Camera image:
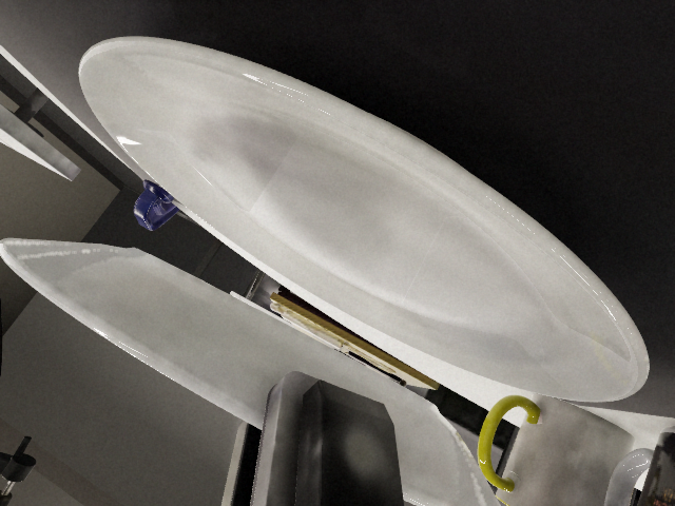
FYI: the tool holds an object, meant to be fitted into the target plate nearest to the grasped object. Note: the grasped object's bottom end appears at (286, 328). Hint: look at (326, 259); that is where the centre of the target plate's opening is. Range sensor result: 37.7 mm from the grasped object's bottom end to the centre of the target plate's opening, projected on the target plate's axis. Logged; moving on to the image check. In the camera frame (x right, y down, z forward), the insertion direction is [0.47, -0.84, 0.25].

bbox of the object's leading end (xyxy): [130, 244, 440, 407]
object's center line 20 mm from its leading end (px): (262, 373)
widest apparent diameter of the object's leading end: 350 px
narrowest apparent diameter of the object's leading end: 6 px
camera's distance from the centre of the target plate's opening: 19.0 cm
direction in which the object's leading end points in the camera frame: [0.45, -0.86, 0.24]
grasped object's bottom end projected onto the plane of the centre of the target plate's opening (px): (329, 251)
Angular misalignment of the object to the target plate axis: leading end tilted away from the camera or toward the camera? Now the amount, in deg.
toward, 1°
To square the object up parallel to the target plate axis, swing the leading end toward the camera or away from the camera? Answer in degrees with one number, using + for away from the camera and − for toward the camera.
1
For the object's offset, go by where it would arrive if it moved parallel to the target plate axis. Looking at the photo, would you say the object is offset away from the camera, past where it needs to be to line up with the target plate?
No
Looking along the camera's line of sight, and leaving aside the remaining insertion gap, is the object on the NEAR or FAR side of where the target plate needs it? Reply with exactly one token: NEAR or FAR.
NEAR
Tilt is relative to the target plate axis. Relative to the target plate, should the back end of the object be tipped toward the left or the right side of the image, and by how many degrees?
Toward the left side, 2 degrees
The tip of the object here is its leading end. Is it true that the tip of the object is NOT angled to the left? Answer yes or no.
no
